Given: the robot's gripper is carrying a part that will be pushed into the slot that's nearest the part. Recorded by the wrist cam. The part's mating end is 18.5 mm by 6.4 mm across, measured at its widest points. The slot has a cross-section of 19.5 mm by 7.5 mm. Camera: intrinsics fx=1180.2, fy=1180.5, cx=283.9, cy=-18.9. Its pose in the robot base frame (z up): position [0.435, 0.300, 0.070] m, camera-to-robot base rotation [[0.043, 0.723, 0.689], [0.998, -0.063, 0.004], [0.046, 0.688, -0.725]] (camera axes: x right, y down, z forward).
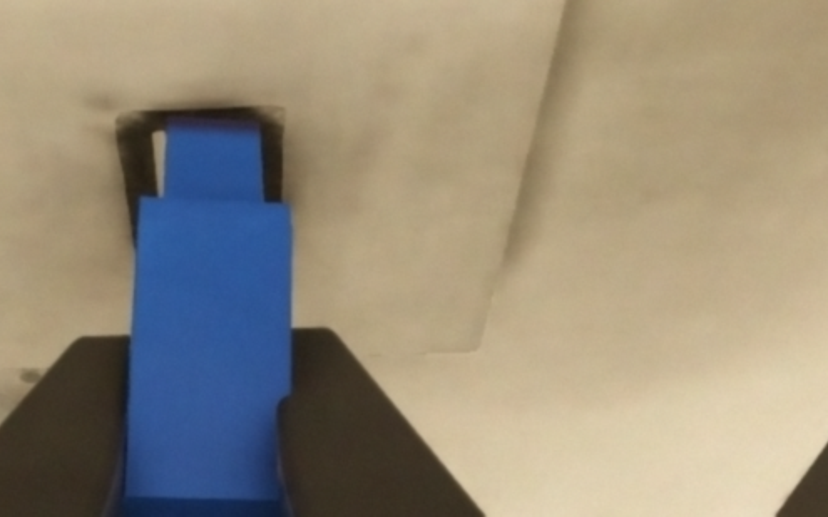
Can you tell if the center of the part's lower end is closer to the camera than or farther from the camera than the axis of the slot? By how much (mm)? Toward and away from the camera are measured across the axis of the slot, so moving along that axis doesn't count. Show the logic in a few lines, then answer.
Leading end at (203, 217), slot at (205, 208)
Gap along the axis ≈ 4.2 mm
Pushed straight in, it lands at (203, 171)
Its miss has a component of 36.4 px closer to the camera
Scale that way ≈ 7.79 px/mm
Offset = 36.4 / 7.79 = 4.7 mm
=> Closer, 4.7 mm
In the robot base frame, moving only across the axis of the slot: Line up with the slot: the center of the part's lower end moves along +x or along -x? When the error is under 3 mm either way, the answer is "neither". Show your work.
Move right ≈ 0.1 mm, along [0.09, 1.00, 0.00]
Move farther from the camera ≈ 4.7 mm, along [1.00, -0.09, 0.00]
x: 0.1 × 0.09 + 4.7 × 1.0 = 4.7 mm
=> +x
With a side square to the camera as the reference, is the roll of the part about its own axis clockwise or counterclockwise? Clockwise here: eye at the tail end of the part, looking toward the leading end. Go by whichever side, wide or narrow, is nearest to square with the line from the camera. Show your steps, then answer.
Across its leading end, its midline runs from (159, 215) to (247, 219)
Square to the camera, that would run from (159, 217) to (247, 217)
So it's rolled about 4° clockwise
=> Clockwise
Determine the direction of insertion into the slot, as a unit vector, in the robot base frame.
[0.00, 0.00, -1.00]
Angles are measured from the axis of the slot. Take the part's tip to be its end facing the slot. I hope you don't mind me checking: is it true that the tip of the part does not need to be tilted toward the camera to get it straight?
No
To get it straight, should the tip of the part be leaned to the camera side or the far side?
Lean it 12° to the camera side.
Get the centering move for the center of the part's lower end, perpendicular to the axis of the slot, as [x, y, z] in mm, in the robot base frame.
[4.7, -0.3, 0.0]
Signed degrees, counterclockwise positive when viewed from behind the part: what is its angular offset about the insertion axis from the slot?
-6
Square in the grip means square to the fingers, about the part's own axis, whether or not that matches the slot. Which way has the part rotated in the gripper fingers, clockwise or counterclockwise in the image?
Clockwise
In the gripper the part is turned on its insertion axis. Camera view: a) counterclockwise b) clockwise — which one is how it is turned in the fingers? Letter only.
b
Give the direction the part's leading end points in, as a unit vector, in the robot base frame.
[0.21, -0.02, -0.98]
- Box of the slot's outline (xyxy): [149, 128, 253, 277]
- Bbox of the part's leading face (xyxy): [152, 116, 259, 308]
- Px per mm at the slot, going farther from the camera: 7.5
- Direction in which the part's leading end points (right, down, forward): [-0.05, -0.52, 0.85]
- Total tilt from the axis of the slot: 12°
